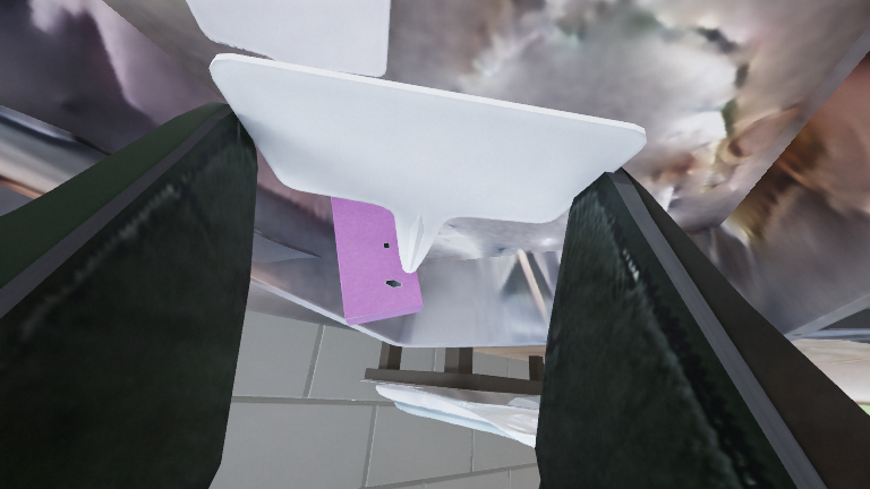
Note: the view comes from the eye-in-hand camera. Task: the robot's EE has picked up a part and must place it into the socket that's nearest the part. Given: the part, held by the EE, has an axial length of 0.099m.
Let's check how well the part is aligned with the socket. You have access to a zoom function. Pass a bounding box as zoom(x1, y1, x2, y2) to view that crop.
zoom(350, 200, 470, 320)
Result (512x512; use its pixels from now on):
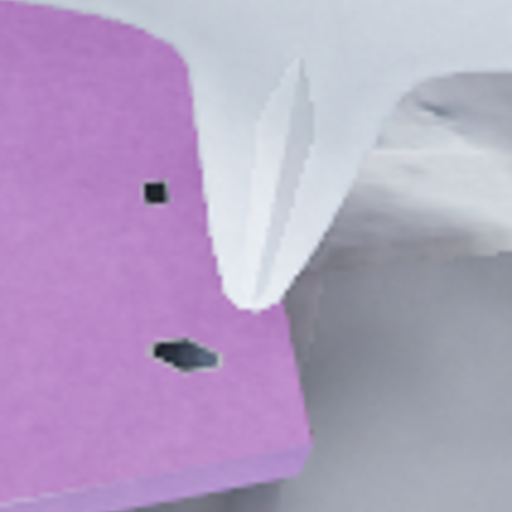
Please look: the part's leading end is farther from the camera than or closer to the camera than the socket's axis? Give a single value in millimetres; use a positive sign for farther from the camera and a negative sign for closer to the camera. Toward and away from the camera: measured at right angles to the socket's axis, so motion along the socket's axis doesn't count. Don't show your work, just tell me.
-0.5
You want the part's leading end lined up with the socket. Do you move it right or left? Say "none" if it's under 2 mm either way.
left
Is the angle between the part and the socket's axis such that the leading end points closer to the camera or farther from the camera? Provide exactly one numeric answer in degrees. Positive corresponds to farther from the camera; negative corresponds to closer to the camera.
4
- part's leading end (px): (250, 304)
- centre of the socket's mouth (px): (185, 354)
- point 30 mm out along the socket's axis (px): (192, 269)
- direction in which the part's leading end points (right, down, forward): [-0.13, 0.33, 0.94]
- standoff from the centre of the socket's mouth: 23.3 mm
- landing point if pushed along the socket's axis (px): (236, 366)
